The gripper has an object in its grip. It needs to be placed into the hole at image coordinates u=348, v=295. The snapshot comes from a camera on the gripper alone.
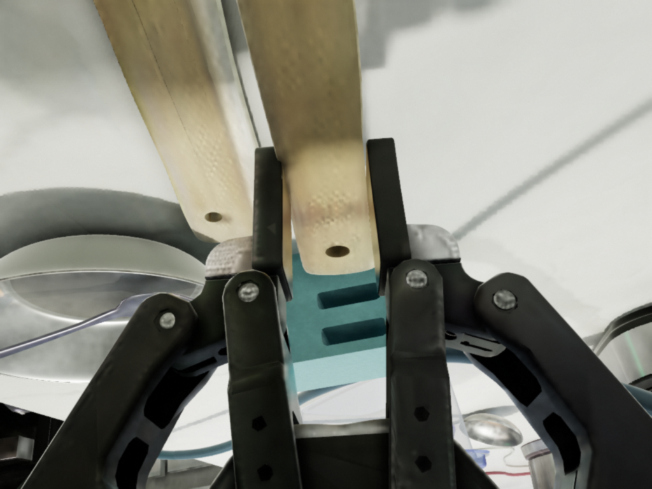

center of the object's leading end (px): x=342, y=267
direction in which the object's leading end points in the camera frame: [0.09, 0.48, 0.87]
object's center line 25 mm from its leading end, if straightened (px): x=330, y=235
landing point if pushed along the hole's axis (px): x=358, y=311

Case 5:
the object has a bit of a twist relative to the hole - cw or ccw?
cw

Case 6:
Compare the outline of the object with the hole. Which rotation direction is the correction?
Counterclockwise

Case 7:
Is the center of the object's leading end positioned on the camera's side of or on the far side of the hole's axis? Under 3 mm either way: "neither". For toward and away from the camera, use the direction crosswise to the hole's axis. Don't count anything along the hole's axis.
camera's side

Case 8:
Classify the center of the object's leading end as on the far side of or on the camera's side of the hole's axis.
camera's side

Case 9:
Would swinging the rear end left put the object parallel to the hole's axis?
yes

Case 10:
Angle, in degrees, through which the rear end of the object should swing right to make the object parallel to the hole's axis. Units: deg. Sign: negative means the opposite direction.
-5

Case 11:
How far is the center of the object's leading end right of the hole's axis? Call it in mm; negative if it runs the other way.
2
